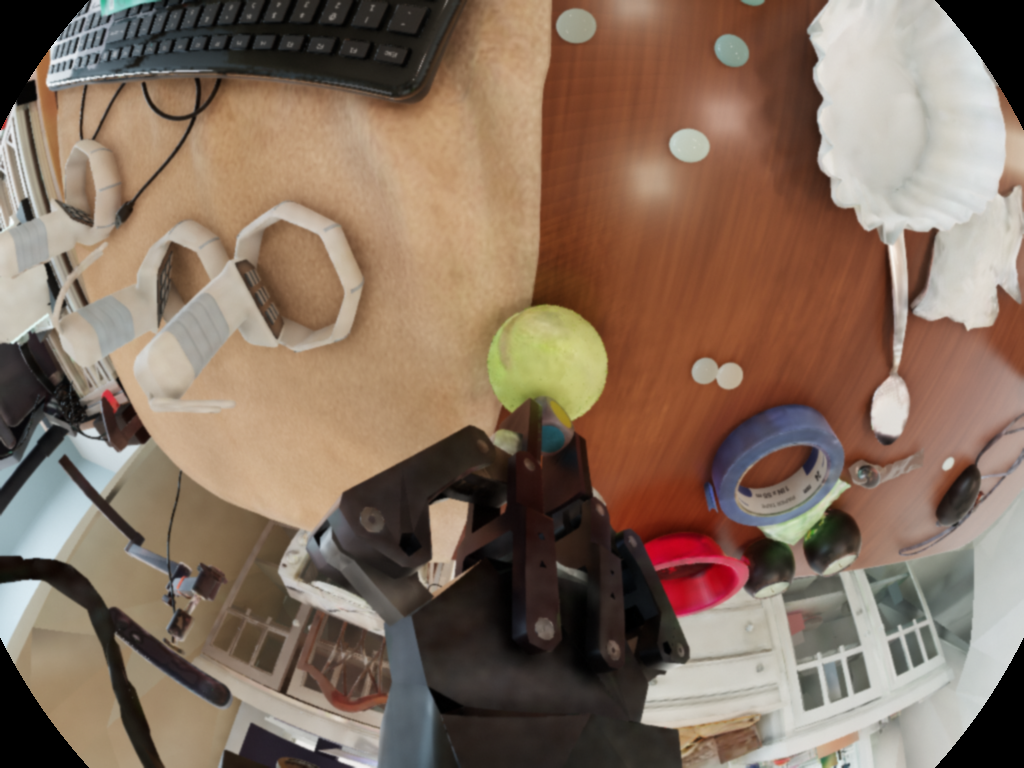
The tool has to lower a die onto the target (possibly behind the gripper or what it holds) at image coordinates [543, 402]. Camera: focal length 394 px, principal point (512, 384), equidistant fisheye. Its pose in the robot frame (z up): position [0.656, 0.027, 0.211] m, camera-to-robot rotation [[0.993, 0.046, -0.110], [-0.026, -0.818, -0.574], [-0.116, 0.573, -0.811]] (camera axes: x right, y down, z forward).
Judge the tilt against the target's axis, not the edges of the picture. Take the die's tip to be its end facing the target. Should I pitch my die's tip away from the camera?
No.
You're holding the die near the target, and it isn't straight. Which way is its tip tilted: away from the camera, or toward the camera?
away
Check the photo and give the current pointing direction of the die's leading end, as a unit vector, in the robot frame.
[-0.10, -0.09, -0.99]
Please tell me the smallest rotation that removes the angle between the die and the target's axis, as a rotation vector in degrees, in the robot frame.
[5, -6, 0]
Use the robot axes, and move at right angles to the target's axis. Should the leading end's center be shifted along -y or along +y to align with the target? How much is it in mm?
+y, 4.7 mm
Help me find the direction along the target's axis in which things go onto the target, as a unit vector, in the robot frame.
[0.00, 0.00, -1.00]
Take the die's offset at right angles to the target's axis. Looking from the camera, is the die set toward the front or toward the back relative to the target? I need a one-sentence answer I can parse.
It is set toward the back.
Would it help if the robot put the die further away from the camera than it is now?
No
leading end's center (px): (543, 414)
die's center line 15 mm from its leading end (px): (545, 433)
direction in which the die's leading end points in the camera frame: [0.02, -0.50, 0.87]
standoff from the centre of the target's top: 3.1 mm
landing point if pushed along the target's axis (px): (543, 410)
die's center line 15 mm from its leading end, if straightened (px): (541, 435)
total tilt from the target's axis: 8 degrees
